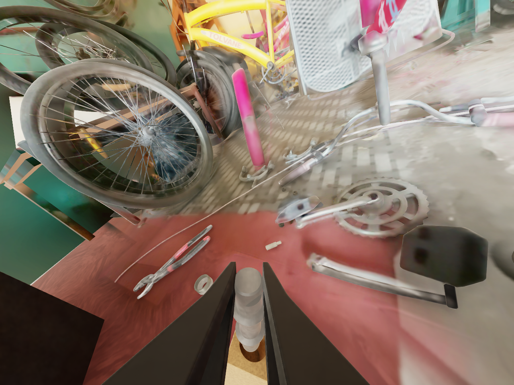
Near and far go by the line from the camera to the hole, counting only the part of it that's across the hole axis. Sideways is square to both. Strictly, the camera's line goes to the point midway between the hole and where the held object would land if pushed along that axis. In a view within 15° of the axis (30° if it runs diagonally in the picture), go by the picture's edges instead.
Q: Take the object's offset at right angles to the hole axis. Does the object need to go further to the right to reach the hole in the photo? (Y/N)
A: Y
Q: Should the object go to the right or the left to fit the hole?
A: It should go to the right.
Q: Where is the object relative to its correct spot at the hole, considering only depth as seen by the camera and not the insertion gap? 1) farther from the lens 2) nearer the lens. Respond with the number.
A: 2
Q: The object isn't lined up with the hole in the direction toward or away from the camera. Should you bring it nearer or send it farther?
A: Farther
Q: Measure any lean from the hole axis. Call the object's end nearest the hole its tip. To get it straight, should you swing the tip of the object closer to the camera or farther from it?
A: closer
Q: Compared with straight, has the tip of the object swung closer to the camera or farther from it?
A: farther
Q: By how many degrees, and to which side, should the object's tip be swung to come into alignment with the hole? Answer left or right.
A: 8 degrees, left
